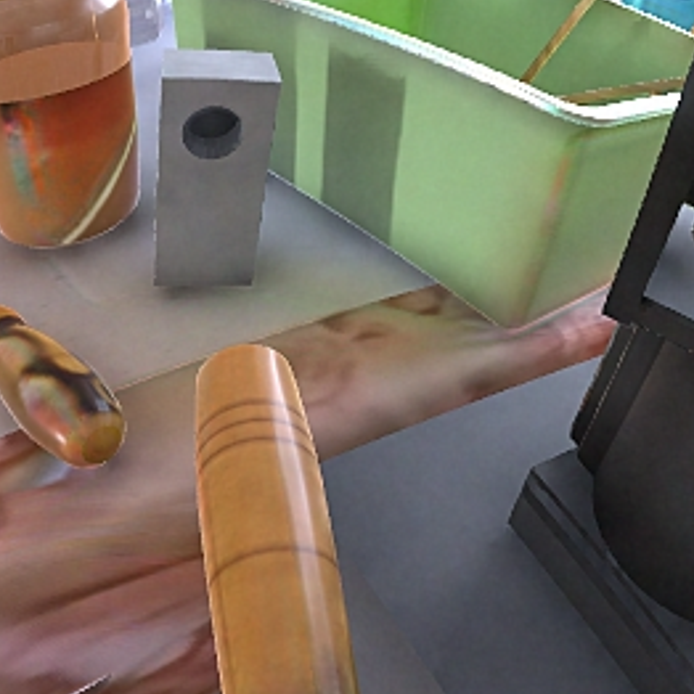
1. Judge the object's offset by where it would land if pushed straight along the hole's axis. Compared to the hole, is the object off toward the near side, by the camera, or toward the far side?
Toward the near side, 14 mm.
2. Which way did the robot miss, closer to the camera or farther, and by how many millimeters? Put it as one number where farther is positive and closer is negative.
-14 mm
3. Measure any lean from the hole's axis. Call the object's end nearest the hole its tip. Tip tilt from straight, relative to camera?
2° away from the camera.
